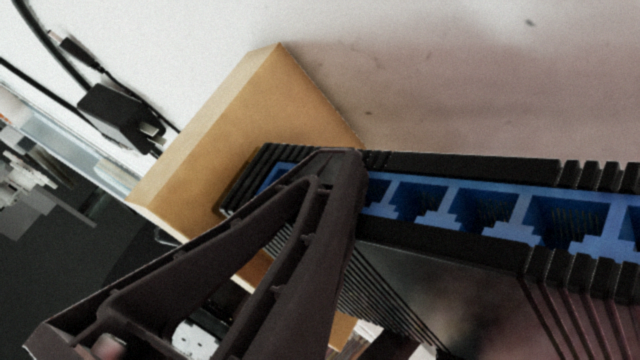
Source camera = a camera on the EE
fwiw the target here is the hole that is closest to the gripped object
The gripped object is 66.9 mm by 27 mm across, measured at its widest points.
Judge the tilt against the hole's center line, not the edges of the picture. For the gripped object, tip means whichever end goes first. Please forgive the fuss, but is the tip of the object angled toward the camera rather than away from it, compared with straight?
Yes

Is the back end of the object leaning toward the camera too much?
No

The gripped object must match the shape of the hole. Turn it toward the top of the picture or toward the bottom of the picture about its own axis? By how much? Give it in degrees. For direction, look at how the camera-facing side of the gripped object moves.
0°

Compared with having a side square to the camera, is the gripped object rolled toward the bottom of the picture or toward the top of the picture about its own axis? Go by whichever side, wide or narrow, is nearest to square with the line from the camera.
Up

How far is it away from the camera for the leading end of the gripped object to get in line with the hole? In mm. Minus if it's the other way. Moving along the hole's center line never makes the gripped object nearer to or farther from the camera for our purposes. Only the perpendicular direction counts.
5.8

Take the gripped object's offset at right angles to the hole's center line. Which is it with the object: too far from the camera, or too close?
Too close to the camera, 5.8 mm.

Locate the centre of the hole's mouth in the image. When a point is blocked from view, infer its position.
(296, 232)

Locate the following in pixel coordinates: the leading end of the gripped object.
(299, 232)

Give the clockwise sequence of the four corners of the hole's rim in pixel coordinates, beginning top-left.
(258, 144), (364, 250), (330, 309), (208, 210)

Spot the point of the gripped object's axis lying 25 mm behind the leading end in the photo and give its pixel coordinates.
(352, 245)

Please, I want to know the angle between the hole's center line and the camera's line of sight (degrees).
37

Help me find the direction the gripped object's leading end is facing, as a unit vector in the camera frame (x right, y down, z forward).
[-0.69, -0.08, 0.71]

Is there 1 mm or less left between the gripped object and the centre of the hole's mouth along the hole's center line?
No

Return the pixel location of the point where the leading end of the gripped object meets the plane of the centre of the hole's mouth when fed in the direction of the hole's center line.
(284, 228)

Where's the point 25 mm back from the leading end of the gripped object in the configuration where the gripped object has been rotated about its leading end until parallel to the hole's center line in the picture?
(346, 244)

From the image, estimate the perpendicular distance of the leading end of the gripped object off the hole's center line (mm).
5.8
